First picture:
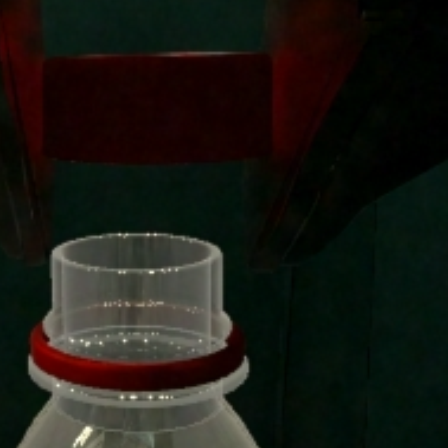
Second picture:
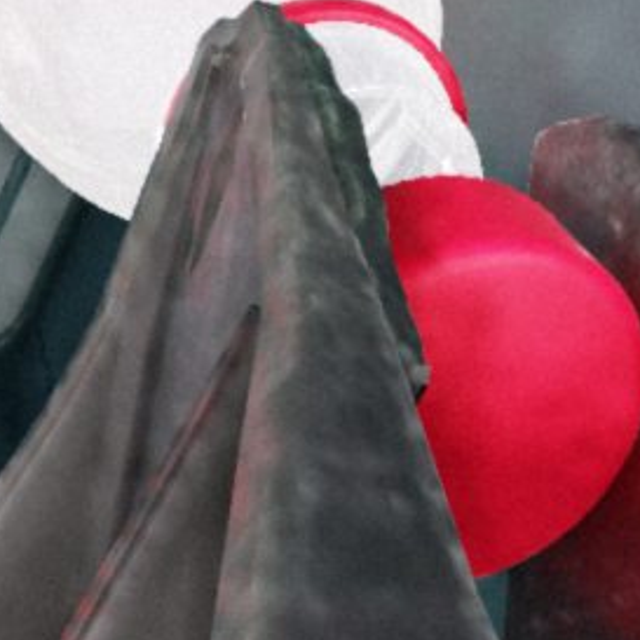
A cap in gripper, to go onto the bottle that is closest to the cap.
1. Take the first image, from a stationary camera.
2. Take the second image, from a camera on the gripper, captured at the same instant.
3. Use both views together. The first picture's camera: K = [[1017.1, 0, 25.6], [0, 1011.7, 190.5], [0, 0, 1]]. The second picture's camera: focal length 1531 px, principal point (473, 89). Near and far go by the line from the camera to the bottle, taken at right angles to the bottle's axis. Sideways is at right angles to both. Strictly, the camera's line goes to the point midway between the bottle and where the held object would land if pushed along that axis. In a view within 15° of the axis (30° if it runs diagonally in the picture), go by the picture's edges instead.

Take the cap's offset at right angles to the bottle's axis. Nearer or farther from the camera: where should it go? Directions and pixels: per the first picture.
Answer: farther
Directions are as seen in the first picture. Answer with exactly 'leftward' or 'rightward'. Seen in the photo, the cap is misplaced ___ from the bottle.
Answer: rightward
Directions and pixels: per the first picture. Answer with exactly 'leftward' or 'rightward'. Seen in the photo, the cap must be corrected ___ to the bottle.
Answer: leftward
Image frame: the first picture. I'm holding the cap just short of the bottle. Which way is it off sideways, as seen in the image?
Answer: Right.
